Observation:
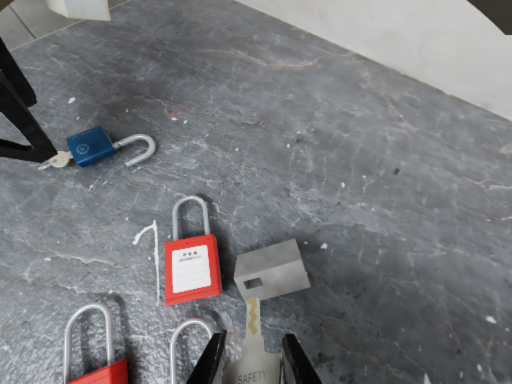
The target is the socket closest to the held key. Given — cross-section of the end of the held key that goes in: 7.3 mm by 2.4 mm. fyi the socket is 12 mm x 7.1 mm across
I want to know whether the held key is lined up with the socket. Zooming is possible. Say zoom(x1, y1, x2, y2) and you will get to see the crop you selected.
zoom(180, 200, 320, 340)
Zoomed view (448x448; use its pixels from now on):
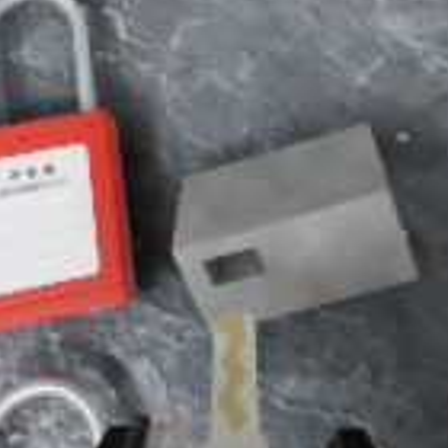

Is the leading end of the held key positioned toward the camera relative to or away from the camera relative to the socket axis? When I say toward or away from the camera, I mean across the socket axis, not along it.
Toward

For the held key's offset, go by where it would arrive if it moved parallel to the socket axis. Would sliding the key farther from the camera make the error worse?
No

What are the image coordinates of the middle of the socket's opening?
[234, 267]

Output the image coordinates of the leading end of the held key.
[233, 317]

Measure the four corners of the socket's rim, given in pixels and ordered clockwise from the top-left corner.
[201, 261], [255, 246], [267, 272], [213, 287]

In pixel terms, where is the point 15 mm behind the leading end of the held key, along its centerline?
[232, 394]

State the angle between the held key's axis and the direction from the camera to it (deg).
45.7

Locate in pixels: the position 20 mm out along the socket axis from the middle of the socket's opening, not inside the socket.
[231, 347]

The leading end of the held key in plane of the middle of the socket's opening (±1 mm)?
No

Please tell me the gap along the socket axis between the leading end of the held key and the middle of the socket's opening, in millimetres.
20.3

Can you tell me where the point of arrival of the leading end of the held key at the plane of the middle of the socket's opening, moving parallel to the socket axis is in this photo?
[236, 238]
